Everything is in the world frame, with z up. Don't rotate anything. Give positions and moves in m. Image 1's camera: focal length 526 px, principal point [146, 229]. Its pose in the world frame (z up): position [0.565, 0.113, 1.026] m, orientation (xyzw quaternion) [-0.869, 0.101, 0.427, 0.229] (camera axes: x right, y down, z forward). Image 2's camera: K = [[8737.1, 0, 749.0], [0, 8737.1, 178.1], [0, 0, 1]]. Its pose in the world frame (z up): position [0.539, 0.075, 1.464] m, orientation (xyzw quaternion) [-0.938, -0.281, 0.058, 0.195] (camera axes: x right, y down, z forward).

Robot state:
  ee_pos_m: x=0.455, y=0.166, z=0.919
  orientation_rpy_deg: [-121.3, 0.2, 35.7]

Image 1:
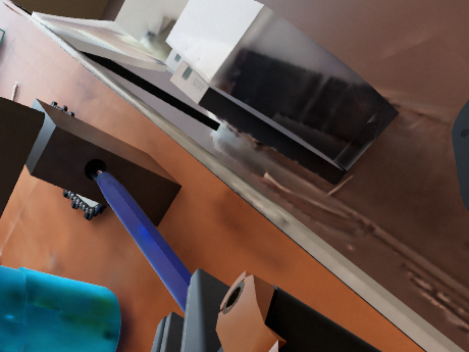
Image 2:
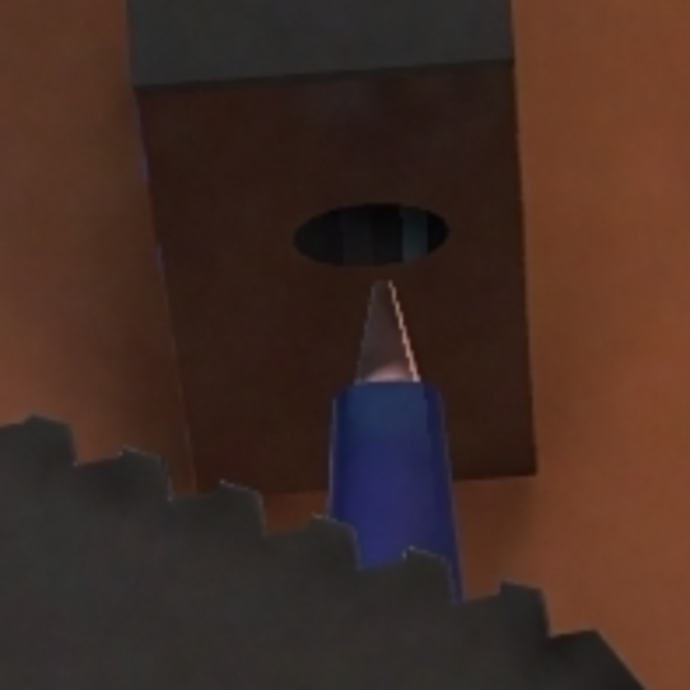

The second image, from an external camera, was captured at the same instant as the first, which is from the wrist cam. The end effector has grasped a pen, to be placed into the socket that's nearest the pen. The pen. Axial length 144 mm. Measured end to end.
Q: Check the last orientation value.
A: [-121.3, 0.2, 35.7]
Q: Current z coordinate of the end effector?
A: 0.919 m
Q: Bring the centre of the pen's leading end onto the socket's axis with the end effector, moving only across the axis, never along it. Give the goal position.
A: x=0.455, y=0.166, z=0.919
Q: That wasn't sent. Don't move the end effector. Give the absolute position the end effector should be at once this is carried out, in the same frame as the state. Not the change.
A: x=0.455, y=0.166, z=0.919
